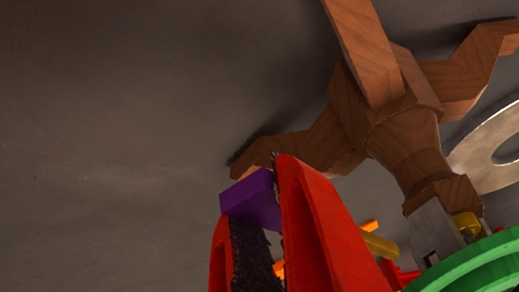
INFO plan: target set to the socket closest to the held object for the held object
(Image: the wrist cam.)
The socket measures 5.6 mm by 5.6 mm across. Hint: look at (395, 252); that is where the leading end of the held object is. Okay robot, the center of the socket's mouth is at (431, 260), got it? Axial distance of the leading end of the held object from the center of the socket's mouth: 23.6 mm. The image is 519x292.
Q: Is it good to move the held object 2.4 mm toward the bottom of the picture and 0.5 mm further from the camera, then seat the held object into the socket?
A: Not yet. Swing the held object's tail end 11.2° toward the bottom of the picture and 2.6° further from the camera, pivoting on its leading end. Turn it 7.2° anticlockwise, as seen from its tail end. Then make that move, and push it straight in.
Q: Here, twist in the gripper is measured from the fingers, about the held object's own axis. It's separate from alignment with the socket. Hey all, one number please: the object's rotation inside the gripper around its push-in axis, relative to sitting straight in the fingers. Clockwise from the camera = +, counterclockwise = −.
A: 12.2°
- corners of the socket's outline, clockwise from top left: (421, 257), (433, 249), (440, 263), (428, 271)
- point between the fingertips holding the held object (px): (258, 190)
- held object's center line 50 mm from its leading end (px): (302, 214)
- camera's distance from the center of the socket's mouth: 23.0 cm
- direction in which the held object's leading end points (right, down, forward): [0.60, 0.27, 0.75]
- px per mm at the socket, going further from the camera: 2.3
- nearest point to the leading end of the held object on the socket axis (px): (394, 259)
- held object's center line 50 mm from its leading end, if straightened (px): (293, 249)
